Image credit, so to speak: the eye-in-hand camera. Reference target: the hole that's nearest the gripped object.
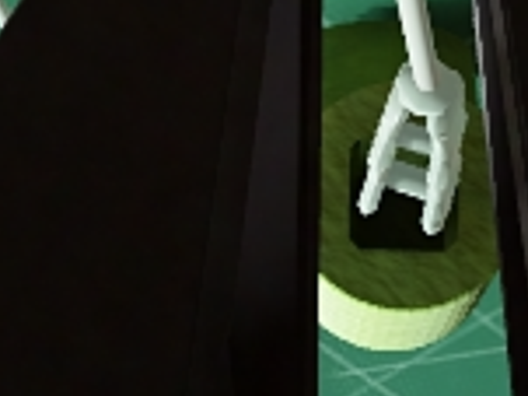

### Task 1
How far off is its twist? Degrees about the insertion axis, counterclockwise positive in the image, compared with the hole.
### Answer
-17.4
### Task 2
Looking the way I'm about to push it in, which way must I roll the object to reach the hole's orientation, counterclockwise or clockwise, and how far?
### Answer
Counterclockwise, 17.4°.
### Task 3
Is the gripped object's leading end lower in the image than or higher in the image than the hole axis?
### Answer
Lower
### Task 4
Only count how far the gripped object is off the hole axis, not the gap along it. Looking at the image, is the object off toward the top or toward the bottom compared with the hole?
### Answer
It's off toward the bottom of the image.
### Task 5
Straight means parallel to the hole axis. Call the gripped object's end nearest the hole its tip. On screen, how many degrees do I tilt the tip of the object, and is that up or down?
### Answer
7.9°, up
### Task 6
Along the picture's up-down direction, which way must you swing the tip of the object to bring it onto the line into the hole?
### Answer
Upward
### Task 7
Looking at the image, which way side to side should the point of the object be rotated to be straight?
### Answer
Right
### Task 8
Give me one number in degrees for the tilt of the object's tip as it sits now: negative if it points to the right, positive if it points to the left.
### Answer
+2.8°
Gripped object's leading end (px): (408, 194)
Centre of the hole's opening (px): (404, 194)
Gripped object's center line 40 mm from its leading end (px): (450, 56)
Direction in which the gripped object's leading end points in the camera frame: [-0.03, 0.37, 0.93]
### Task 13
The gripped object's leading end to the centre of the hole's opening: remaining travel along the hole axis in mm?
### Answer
Can't tell exactly from nearly end-on: probably 0 to 17 mm. A side view would settle it.
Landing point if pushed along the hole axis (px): (403, 210)
